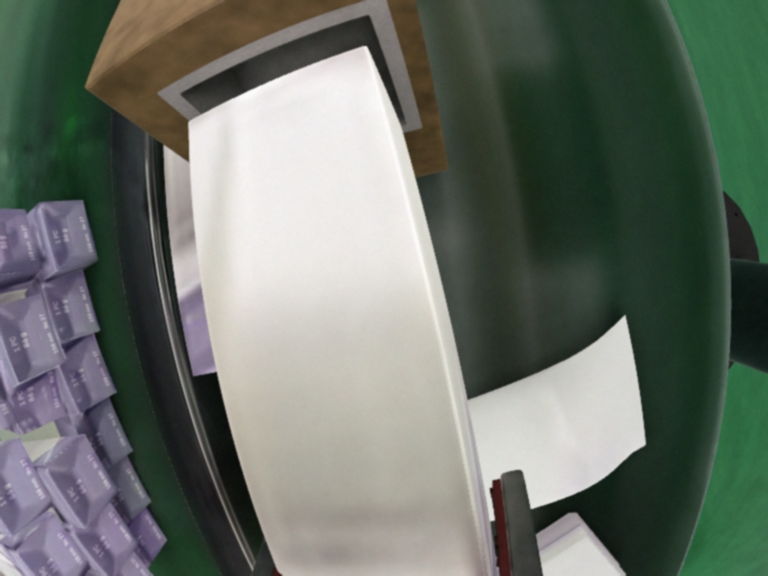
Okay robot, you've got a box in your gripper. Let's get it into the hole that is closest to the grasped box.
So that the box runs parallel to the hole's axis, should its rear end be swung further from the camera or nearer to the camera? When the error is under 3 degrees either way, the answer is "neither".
Nearer

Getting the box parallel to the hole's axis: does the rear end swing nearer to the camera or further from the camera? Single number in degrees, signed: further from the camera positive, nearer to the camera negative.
-7

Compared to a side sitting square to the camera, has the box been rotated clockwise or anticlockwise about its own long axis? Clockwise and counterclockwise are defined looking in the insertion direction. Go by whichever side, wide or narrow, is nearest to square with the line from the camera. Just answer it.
Anticlockwise

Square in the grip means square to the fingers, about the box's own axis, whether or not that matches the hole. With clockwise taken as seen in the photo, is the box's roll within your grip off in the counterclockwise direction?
No

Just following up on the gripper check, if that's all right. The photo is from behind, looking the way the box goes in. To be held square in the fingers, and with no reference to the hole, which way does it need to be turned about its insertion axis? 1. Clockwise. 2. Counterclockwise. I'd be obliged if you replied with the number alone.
2

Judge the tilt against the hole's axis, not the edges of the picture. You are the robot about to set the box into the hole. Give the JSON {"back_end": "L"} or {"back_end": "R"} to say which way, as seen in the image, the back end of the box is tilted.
{"back_end": "R"}

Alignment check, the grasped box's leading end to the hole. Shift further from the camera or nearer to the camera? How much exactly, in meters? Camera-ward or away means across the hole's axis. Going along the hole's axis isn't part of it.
0.0002 m further

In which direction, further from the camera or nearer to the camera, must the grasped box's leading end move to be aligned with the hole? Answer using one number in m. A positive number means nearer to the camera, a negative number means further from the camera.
-0.0002

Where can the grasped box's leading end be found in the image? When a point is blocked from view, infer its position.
[304, 120]

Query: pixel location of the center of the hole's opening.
[303, 105]

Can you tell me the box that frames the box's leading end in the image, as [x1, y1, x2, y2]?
[187, 45, 401, 172]

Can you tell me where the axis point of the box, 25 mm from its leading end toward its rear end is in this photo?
[318, 199]

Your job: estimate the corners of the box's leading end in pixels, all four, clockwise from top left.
[187, 122], [366, 45], [401, 127], [267, 172]

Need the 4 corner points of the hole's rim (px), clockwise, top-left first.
[179, 93], [369, 14], [406, 124], [263, 169]

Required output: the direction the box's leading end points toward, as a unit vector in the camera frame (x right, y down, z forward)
[-0.22, -0.97, 0.10]

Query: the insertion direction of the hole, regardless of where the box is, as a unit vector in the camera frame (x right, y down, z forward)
[-0.17, -0.96, 0.23]

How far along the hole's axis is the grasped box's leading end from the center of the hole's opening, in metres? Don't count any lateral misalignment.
0.0063 m

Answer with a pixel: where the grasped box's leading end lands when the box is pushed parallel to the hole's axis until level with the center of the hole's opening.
[303, 105]
